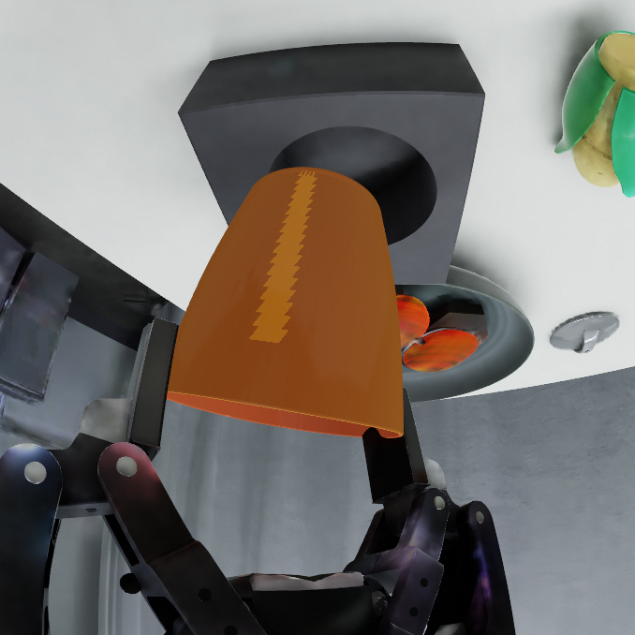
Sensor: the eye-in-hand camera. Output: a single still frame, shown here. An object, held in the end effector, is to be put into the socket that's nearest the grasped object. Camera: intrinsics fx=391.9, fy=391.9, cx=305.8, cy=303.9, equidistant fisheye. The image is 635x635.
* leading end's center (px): (314, 209)
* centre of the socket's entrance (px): (351, 197)
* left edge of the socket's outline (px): (265, 192)
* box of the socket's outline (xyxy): [265, 126, 436, 250]
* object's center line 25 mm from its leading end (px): (304, 266)
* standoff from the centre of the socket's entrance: 9 mm
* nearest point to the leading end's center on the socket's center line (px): (350, 213)
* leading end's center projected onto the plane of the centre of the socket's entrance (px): (316, 193)

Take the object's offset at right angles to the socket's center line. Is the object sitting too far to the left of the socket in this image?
Yes

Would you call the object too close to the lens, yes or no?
Yes

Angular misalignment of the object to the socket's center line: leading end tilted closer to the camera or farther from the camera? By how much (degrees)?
8° closer

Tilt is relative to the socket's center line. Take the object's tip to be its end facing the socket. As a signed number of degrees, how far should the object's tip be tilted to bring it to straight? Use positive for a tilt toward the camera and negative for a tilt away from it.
-8°

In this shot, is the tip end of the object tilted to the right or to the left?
It's tilted to the right.
